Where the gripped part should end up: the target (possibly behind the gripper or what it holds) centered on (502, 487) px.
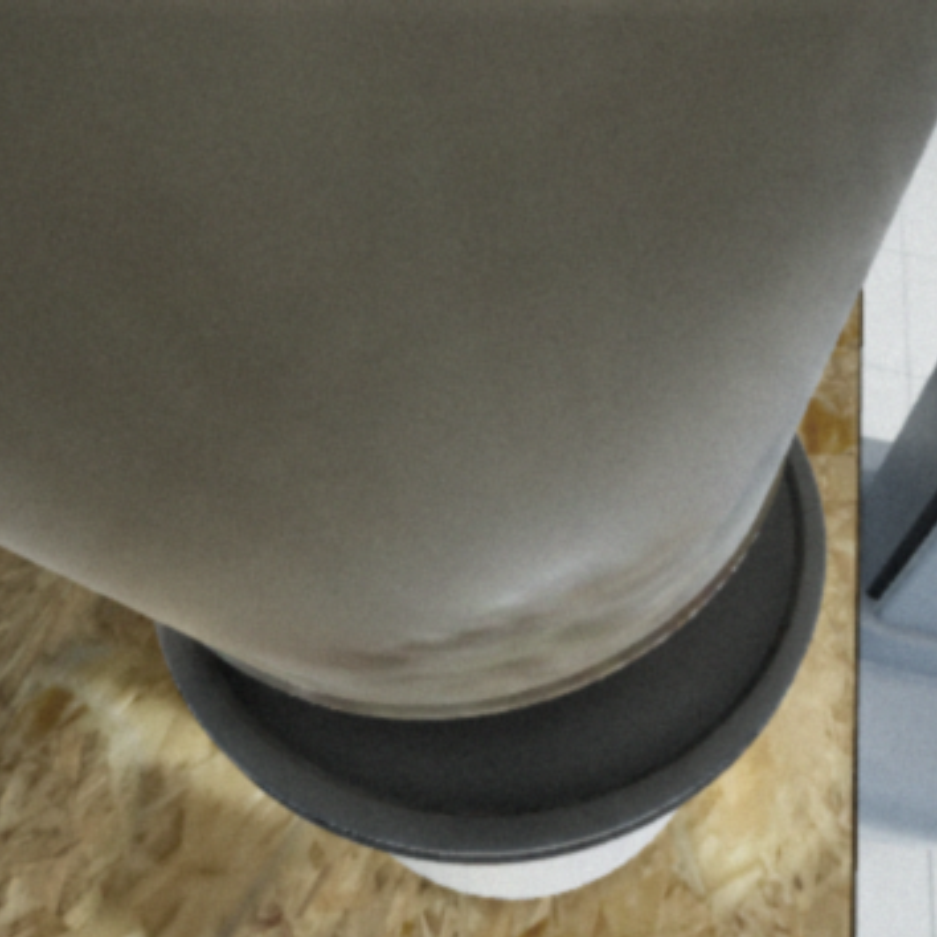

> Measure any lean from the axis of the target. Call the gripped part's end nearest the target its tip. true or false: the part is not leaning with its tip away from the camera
false
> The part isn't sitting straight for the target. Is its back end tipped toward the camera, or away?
Toward
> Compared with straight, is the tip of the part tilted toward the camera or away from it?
The tip is tilted 4° away from the camera.
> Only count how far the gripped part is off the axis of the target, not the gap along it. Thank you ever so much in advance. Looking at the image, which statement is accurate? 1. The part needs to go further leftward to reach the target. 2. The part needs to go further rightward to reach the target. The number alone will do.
2
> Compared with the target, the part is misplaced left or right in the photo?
Left
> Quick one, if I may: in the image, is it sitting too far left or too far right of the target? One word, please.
left
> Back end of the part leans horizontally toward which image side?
Left
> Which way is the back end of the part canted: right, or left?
It's canted left.
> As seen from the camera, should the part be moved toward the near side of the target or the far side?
near
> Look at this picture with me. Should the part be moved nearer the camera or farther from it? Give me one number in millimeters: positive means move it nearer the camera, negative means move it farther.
+8.5 mm
